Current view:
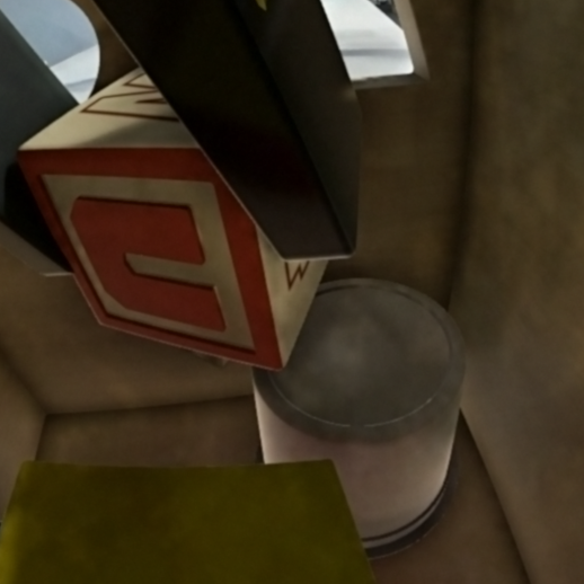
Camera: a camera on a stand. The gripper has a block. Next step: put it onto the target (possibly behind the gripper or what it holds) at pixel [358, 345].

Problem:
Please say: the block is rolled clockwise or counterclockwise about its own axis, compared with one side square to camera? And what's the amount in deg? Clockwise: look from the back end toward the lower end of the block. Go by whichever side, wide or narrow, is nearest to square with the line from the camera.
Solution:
Clockwise, 35°

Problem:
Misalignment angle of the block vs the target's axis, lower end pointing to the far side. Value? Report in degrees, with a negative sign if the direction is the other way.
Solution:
+4

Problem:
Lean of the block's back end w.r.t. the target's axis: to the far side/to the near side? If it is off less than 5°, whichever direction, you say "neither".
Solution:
neither

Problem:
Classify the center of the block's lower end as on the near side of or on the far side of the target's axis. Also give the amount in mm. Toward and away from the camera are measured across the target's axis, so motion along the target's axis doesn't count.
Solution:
Far side, 4.2 mm

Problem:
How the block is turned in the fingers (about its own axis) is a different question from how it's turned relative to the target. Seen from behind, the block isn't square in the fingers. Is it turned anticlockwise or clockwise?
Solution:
clockwise

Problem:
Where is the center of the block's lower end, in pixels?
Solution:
[225, 275]

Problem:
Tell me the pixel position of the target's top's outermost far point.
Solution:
[340, 276]

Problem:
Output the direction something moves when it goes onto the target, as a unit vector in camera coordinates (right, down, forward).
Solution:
[0.12, 0.79, 0.60]

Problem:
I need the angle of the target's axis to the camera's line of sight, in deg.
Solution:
41°

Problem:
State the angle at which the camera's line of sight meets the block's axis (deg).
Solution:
49°

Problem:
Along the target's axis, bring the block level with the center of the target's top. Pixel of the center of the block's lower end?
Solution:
[242, 343]
